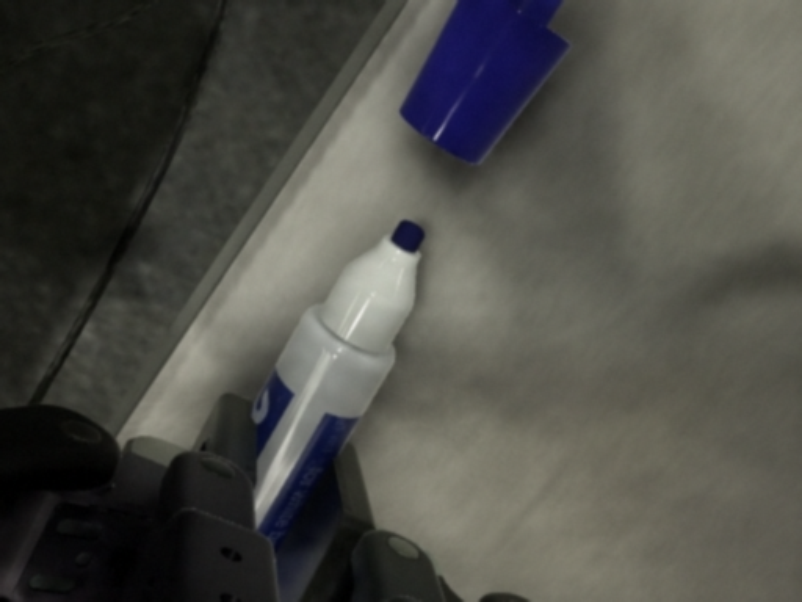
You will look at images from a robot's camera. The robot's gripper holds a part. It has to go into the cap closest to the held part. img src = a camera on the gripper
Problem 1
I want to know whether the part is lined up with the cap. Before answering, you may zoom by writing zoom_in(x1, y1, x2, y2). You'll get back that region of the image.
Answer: zoom_in(190, 10, 520, 340)
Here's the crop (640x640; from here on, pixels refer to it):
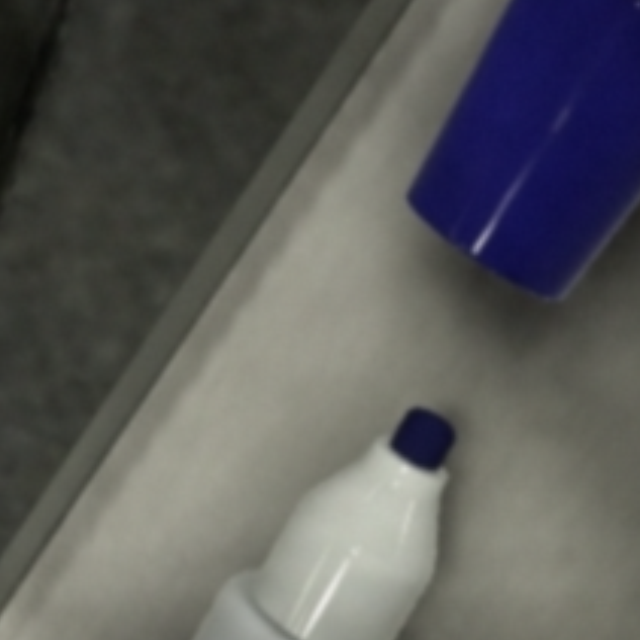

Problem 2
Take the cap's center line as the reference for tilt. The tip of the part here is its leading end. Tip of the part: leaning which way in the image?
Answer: Left

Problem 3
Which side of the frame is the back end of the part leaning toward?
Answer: Right

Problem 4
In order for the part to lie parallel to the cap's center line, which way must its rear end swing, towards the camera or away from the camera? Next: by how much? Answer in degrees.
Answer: away, 1 degree

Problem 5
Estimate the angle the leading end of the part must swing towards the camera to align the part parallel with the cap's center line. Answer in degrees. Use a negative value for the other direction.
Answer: 1
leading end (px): [439, 411]
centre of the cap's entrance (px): [483, 247]
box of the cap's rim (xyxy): [415, 201, 551, 294]
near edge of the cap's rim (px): [475, 258]
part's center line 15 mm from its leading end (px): [353, 559]
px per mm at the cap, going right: 12.2
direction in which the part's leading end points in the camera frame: [0.49, -0.82, -0.30]
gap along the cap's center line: 13 mm
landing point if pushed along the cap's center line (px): [525, 282]
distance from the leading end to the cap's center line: 5 mm
